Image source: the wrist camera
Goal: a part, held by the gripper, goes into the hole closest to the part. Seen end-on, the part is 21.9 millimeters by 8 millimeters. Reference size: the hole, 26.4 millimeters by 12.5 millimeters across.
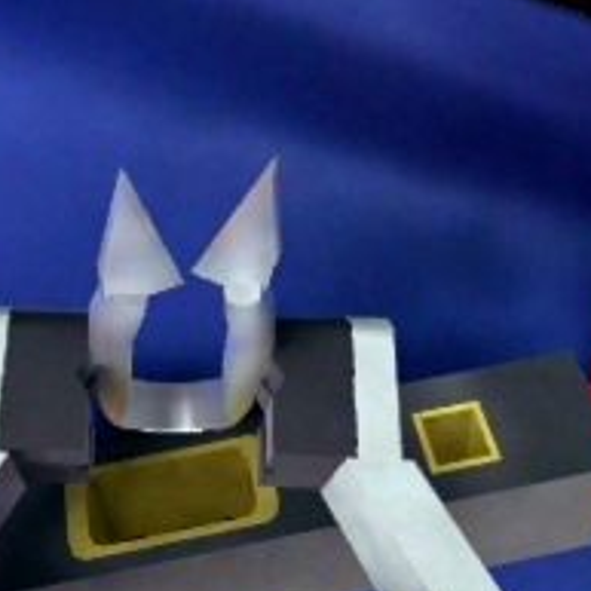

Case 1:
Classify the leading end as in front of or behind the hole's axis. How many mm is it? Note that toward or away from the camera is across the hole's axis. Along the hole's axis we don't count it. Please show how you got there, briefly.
Leading end at (174, 408), hole at (169, 495)
Gap along the axis ≈ 5.2 mm
Pushed straight in, it lands at (178, 424)
Its miss has a component of 65.5 px away from the viewer
Scale that way ≈ 5.43 px/mm
Offset = 65.5 / 5.43 = 12.1 mm
So: Behind, 12.1 mm

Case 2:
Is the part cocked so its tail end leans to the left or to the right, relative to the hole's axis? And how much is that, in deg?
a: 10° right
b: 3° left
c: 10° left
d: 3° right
d

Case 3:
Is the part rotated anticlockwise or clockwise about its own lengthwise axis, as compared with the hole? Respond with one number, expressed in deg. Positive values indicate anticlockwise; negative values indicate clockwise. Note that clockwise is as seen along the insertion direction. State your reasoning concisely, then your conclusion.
Across its leading end, its midline runs from (141, 408) to (206, 407)
Matched to the hole, that would run from (142, 413) to (205, 402)
So it's rolled about 9° clockwise
So: -9

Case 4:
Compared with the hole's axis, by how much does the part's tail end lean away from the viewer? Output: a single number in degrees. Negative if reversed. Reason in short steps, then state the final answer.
If it were straight, the part would be seen about 33° from end-on
It's seen about 10° from end-on
Its tail end leans 33 - 10 = 23° toward the viewer, so its leading end points away from the viewer
So: -23

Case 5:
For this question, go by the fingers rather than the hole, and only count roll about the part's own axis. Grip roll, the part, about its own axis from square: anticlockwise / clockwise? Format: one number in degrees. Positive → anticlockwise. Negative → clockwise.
+2

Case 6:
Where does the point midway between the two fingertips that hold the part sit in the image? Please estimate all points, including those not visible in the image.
(180, 319)

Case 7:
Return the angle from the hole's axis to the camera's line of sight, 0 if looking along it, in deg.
29°

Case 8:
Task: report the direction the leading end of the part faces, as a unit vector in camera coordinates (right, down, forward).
[-0.08, 0.31, 0.95]

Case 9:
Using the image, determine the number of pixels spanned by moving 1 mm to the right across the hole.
6.4

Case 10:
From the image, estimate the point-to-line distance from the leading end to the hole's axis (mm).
12.8 mm
